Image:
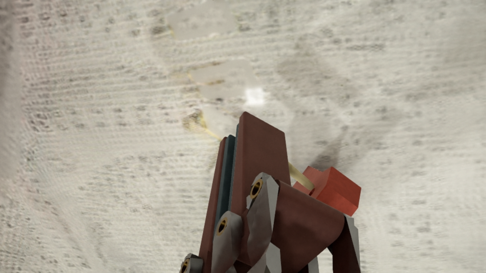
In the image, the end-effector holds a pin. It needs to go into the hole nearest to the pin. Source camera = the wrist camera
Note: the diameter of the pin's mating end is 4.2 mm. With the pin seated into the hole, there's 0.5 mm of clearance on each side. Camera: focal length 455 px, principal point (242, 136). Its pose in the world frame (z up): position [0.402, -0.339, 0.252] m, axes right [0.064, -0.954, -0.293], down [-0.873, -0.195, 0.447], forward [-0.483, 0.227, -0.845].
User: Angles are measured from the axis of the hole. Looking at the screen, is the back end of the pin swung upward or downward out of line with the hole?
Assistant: upward
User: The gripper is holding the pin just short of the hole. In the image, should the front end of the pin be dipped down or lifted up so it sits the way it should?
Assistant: up
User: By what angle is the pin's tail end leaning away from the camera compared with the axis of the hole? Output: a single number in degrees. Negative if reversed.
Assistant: -6
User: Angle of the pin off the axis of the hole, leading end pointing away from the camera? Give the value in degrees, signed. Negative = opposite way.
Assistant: 6
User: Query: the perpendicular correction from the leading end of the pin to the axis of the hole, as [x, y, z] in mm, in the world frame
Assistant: [-1.5, 0.8, 1.1]
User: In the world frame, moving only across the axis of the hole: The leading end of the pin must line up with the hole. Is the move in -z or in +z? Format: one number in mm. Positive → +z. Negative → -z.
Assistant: 1
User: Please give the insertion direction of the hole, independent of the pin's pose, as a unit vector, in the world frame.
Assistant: [-0.48, -0.88, 0.00]
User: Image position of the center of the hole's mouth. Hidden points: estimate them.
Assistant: (311, 192)
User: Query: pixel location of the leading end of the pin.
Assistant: (312, 188)
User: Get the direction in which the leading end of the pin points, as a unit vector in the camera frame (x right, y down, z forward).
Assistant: [0.76, 0.63, 0.13]
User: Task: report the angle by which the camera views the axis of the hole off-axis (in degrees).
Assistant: 77°
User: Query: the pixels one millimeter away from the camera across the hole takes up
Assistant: 0.5
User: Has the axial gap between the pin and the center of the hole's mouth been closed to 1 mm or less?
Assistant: Yes
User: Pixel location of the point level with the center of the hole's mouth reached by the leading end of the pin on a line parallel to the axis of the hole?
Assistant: (314, 189)
